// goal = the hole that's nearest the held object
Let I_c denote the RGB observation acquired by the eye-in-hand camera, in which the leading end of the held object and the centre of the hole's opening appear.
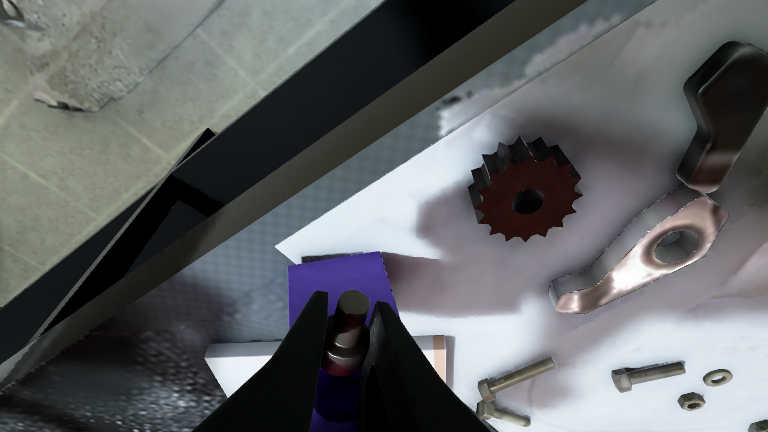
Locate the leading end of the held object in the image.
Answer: [339, 352]
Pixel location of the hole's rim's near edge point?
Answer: [349, 421]
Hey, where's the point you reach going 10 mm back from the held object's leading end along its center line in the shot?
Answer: [346, 328]
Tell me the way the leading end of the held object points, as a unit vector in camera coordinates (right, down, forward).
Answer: [-0.23, 0.77, 0.60]
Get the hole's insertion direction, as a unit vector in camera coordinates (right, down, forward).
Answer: [0.04, 0.80, 0.59]
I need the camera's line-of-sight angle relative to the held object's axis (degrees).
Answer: 34
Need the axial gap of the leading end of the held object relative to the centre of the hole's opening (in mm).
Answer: 12.7
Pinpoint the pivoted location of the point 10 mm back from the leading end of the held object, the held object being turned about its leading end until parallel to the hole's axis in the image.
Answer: [334, 326]
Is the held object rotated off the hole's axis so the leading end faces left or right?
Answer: Left
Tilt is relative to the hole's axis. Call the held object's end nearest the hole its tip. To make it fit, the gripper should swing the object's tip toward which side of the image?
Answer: Right
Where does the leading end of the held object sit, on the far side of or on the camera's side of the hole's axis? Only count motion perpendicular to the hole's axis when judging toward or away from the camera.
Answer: Far side
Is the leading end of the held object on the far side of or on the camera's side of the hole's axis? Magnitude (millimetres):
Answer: 1.8 mm to the far side
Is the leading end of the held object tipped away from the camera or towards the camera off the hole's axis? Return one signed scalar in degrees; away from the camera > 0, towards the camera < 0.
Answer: 5
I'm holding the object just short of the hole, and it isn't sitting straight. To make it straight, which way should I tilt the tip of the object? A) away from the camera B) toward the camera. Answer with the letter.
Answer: B
